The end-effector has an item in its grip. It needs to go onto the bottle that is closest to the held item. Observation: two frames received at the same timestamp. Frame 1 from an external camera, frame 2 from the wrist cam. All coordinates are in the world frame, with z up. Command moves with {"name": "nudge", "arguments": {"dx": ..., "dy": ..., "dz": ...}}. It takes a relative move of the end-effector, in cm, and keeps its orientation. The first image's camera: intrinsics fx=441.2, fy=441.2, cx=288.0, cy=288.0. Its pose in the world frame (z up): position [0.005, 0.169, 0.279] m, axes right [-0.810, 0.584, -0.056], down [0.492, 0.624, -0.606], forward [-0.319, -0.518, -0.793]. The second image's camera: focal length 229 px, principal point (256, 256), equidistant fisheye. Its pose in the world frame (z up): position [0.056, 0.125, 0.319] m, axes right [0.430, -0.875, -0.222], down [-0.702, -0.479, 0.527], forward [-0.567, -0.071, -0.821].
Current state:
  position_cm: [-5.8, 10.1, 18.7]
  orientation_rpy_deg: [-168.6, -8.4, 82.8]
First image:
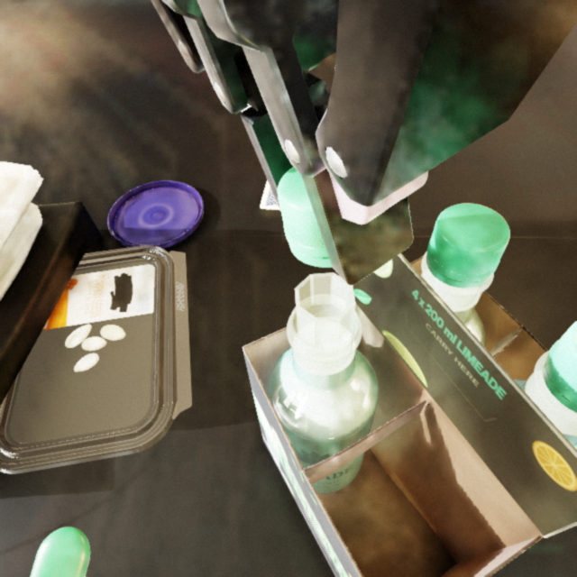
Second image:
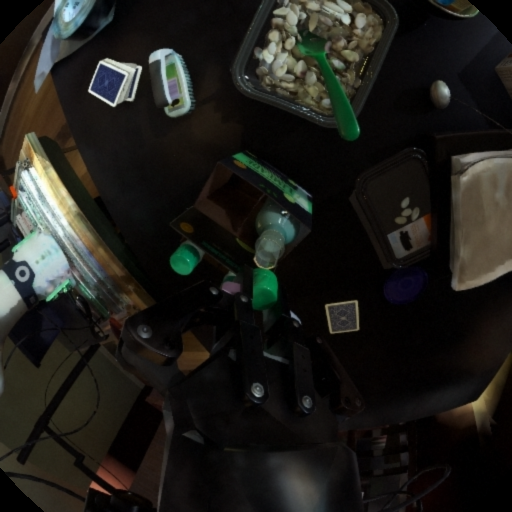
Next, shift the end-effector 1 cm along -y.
{"name": "nudge", "arguments": {"dx": 0.0, "dy": -1.0, "dz": 0.0}}
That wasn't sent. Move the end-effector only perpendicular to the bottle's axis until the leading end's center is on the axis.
{"name": "nudge", "arguments": {"dx": 0.5, "dy": 0.3, "dz": 0.0}}
